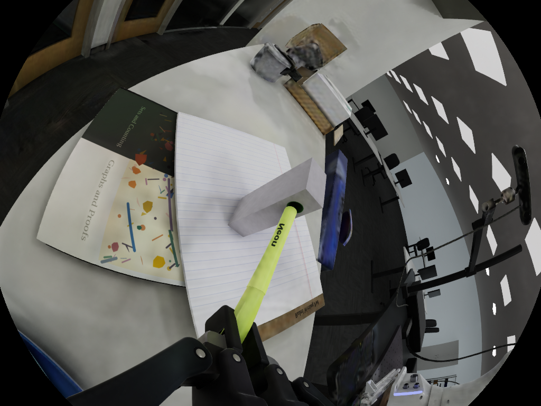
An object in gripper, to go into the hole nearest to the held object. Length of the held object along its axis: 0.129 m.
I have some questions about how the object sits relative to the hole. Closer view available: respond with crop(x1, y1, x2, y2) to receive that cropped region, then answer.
crop(240, 170, 340, 270)
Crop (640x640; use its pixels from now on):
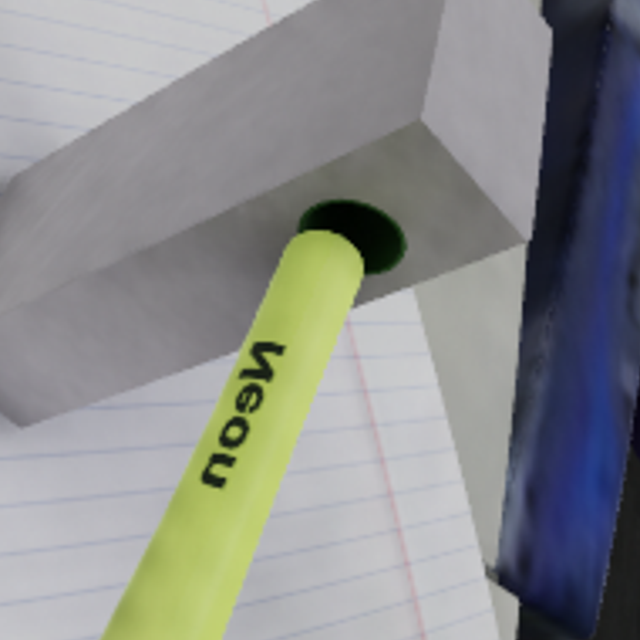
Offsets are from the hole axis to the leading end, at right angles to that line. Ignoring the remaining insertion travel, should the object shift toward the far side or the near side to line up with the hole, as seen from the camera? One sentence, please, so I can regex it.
It should shift toward the near side.
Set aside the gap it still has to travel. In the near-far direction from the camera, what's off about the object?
It's too far from the camera.
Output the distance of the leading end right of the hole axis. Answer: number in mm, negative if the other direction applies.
-2
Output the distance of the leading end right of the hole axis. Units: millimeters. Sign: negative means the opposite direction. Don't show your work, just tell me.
-2
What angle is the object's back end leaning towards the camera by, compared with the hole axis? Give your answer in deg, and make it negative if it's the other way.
+1
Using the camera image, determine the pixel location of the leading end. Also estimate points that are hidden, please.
(329, 252)
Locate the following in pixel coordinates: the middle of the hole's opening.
(351, 238)
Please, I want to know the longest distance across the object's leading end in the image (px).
78 px
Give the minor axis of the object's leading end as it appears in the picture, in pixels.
52 px
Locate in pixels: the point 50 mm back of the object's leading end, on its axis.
(190, 563)
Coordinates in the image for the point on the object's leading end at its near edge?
(335, 226)
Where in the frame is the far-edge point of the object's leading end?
(322, 277)
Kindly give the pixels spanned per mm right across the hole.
7.4
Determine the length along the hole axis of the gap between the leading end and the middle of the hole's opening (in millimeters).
2 mm
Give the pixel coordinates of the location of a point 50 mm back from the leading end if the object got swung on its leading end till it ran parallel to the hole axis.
(236, 580)
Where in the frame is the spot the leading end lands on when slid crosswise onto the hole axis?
(348, 250)
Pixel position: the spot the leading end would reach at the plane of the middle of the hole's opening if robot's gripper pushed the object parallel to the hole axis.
(332, 241)
